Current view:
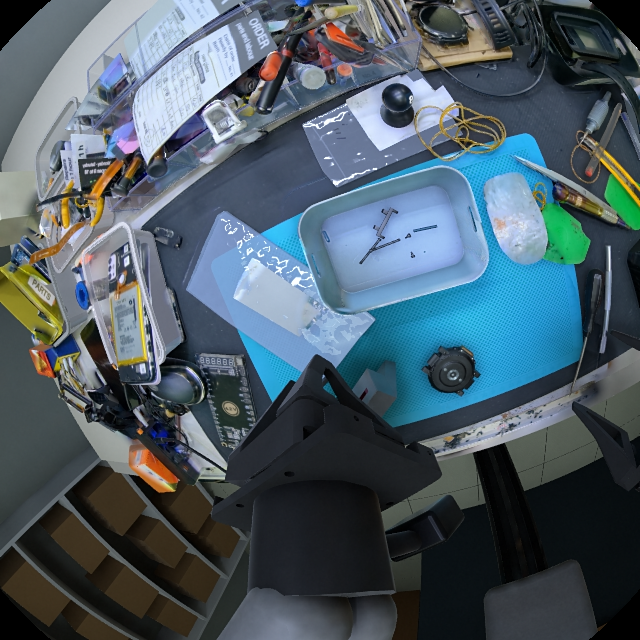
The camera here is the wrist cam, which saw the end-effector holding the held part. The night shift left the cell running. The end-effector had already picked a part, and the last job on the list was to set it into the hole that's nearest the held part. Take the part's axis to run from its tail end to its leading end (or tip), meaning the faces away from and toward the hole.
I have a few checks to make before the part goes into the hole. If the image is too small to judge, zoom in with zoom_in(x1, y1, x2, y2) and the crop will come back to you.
zoom_in(300, 350, 410, 460)
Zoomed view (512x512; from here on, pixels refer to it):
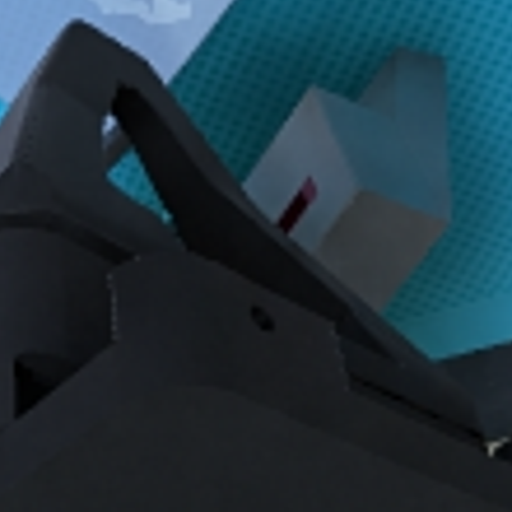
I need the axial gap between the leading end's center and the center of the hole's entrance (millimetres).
33
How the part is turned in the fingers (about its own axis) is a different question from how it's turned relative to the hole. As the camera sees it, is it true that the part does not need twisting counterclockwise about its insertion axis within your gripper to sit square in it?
Yes
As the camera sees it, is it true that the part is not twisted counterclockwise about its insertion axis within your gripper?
No
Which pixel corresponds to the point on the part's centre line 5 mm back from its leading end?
[108, 166]
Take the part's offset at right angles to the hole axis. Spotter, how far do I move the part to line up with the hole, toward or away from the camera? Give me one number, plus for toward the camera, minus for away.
-16 mm
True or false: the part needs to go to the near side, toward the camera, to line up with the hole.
False
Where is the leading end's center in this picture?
[134, 183]
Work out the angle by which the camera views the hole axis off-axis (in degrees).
62
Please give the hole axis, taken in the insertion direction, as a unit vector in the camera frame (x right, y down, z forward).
[0.87, 0.42, 0.26]
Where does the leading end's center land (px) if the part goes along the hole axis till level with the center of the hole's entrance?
[312, 250]
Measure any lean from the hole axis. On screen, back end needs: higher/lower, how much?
Lower, 10°
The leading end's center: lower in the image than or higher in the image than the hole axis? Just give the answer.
higher
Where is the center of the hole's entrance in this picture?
[262, 255]
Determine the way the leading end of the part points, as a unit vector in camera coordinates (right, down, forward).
[0.79, 0.57, 0.20]
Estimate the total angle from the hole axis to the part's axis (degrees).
10
